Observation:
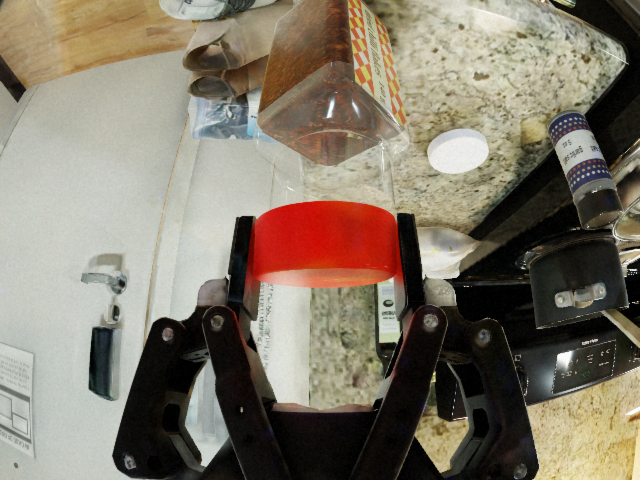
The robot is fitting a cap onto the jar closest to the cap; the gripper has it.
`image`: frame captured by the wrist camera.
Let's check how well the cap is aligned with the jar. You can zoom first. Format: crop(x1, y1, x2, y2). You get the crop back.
crop(190, 70, 450, 330)
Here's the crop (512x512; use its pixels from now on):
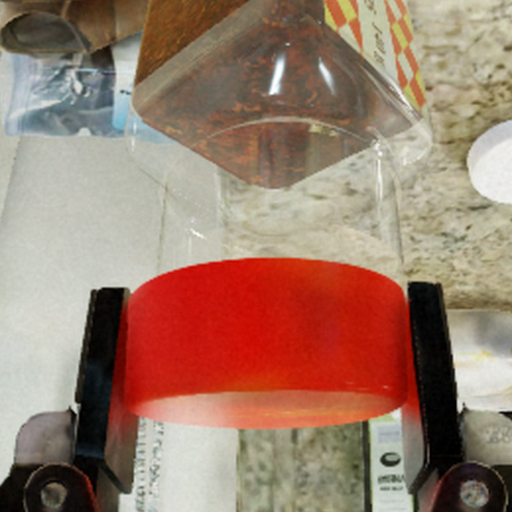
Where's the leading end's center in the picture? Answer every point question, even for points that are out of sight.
(266, 305)
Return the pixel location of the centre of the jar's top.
(280, 285)
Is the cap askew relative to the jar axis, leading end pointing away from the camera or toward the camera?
Toward
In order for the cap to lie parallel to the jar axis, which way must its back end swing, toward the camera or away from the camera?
Toward
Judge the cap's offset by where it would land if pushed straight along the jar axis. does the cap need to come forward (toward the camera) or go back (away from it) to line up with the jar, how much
forward, 2 mm
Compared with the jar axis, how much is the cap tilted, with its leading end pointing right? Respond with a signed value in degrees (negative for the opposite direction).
0
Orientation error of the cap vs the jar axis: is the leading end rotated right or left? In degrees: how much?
0°
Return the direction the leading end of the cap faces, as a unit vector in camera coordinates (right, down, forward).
[0.00, -0.97, 0.26]
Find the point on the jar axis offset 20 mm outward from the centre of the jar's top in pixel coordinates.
(280, 379)
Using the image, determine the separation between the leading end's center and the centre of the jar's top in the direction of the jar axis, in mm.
3
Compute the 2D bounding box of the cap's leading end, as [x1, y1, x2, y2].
[128, 254, 404, 340]
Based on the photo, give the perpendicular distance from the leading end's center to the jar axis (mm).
4
